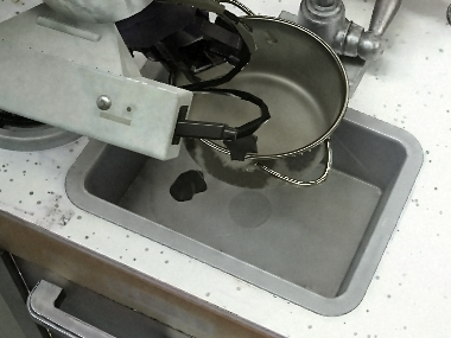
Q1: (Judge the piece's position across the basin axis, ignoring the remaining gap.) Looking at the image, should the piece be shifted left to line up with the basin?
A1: Yes

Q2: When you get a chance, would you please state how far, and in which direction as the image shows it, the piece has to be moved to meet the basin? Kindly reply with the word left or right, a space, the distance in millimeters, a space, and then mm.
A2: left 2.3 mm

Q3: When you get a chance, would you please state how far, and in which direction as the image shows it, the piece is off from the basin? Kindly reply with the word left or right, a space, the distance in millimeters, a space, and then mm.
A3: right 2.3 mm

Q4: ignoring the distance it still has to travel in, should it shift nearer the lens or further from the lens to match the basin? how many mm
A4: nearer the lens, 13.7 mm

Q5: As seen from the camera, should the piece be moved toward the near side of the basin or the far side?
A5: near

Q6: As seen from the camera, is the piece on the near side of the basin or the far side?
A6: far
